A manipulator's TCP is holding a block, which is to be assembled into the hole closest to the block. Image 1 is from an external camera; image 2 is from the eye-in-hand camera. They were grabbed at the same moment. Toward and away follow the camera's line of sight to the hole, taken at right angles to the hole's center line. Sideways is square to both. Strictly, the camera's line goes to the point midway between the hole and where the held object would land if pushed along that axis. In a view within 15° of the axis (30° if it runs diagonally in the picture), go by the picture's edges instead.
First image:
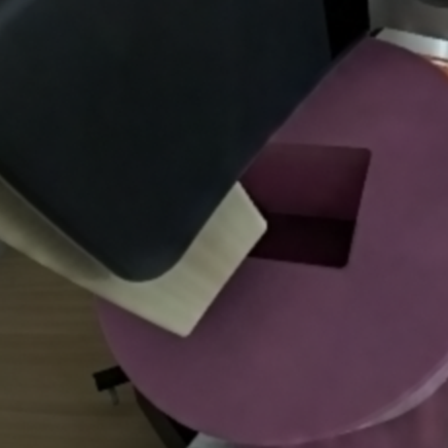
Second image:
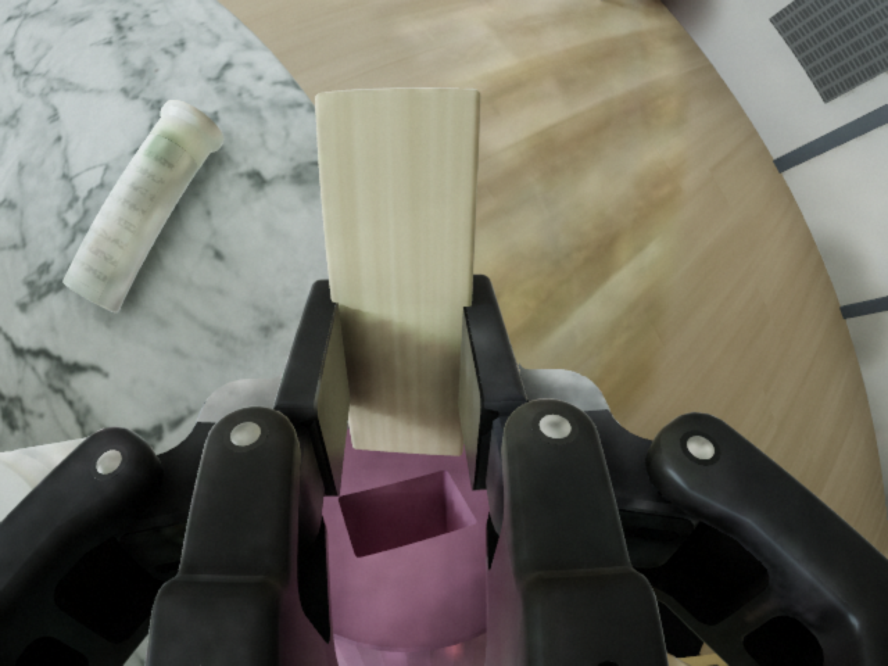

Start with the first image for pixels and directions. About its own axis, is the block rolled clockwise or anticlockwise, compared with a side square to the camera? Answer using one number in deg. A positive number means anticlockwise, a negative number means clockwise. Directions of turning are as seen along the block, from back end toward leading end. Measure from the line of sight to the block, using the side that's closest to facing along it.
1
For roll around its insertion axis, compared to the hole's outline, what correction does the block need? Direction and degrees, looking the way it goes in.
Counterclockwise 25°
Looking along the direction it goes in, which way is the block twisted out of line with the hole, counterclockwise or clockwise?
It's twisted 25° clockwise out of line.
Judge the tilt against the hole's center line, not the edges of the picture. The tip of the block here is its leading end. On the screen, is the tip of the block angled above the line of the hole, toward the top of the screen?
No
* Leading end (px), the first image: (163, 229)
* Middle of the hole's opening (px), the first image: (268, 197)
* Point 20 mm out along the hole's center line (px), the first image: (211, 120)
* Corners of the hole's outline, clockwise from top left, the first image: (210, 141), (373, 148), (346, 269), (173, 247)
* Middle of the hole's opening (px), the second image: (405, 511)
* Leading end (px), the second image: (410, 430)
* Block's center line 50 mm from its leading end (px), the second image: (403, 223)
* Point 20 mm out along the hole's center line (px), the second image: (400, 450)
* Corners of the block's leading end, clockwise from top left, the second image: (364, 406), (464, 411), (462, 457), (352, 450)
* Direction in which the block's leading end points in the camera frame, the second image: [-0.02, 0.85, 0.53]
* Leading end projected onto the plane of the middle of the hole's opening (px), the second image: (412, 472)
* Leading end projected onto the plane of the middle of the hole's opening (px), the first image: (215, 265)
